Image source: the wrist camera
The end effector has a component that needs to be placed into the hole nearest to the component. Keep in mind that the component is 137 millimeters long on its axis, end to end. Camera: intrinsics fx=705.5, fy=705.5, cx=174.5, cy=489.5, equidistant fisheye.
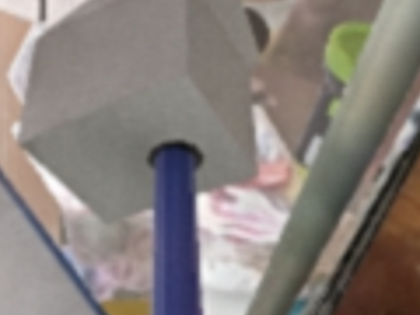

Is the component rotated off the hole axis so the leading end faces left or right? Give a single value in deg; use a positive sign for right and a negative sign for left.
-1

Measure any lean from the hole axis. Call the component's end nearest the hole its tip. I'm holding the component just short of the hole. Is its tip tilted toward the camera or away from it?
Away from the camera.

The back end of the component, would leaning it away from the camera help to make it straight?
Yes
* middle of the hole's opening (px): [175, 159]
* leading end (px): [174, 161]
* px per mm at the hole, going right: 5.0
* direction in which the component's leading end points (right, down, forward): [-0.01, -0.94, 0.35]

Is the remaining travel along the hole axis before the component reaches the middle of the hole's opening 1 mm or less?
yes
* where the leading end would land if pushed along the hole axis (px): [174, 158]
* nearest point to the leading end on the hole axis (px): [175, 162]
